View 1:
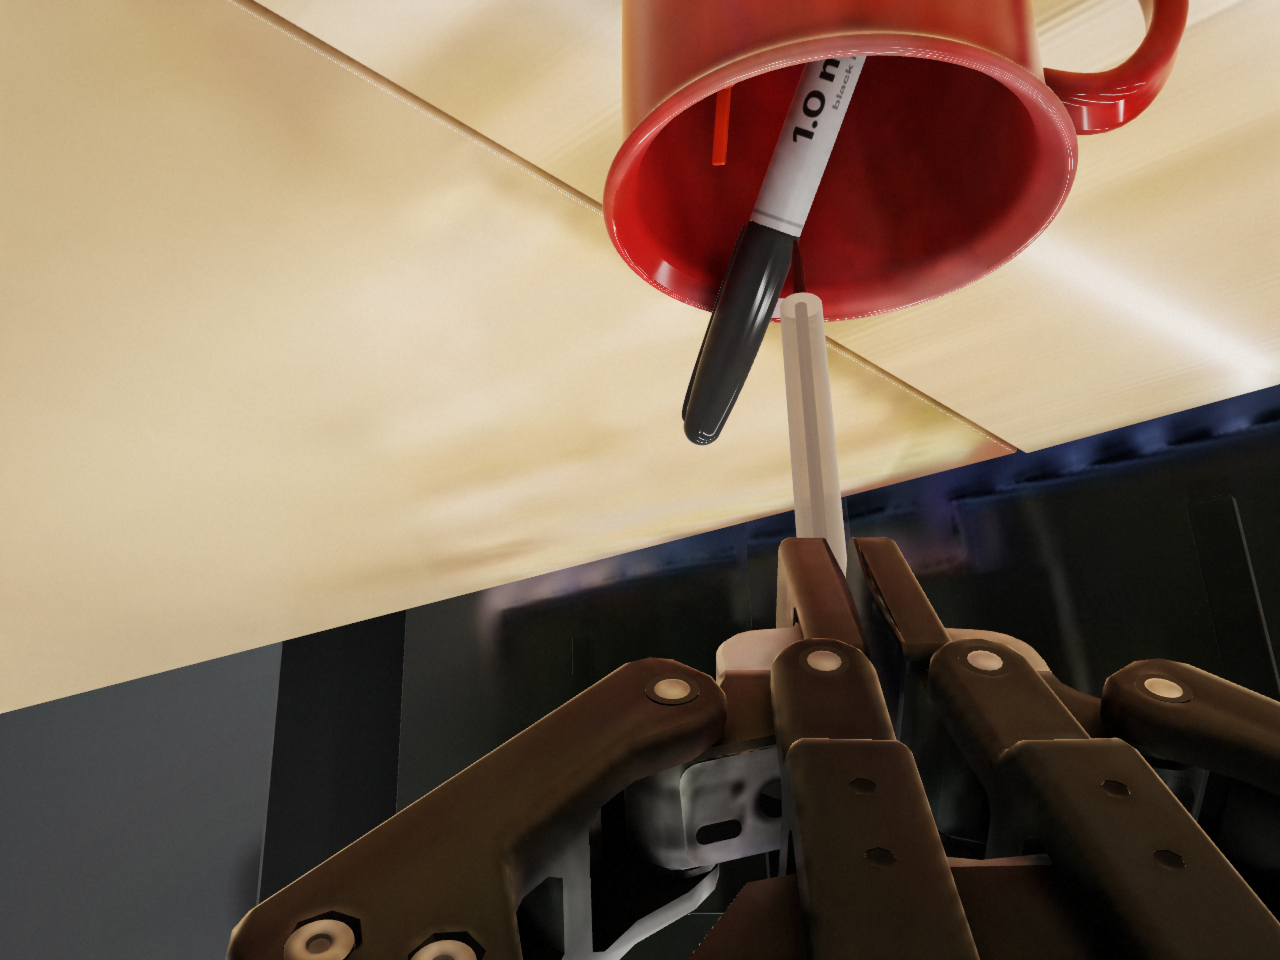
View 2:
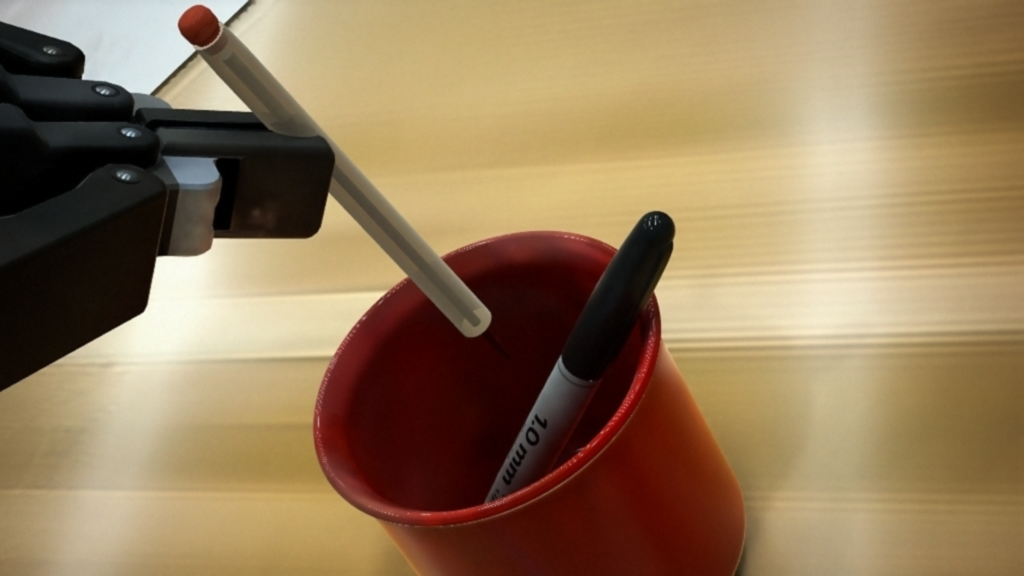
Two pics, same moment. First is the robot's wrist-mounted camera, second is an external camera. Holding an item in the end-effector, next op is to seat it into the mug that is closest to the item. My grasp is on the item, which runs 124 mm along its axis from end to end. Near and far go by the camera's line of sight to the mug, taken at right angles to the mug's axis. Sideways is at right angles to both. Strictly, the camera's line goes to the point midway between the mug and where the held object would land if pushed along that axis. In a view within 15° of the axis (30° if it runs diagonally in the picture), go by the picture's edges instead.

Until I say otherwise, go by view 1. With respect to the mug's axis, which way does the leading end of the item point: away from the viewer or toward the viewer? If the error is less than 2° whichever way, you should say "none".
away

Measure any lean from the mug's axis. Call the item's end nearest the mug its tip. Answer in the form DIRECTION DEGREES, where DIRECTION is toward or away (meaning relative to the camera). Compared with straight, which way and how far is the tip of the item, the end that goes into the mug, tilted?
away 8

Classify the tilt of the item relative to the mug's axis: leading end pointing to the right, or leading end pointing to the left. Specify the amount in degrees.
left, 1°

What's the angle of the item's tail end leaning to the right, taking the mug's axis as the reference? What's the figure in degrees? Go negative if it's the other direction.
1

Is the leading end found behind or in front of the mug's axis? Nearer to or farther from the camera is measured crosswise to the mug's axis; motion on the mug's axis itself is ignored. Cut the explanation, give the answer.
behind

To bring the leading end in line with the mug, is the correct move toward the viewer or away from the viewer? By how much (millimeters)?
toward, 5.1 mm
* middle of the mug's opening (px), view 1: (832, 214)
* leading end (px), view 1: (795, 241)
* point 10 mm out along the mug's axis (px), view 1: (836, 259)
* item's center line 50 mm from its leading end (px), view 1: (813, 460)
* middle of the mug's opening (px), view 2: (480, 366)
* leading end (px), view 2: (511, 360)
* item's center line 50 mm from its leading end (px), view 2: (396, 237)
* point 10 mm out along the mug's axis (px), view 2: (463, 339)
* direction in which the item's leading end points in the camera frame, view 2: [0.50, 0.56, 0.67]
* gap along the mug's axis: 1.8 mm
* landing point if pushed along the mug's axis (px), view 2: (514, 364)
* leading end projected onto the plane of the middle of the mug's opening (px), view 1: (794, 233)
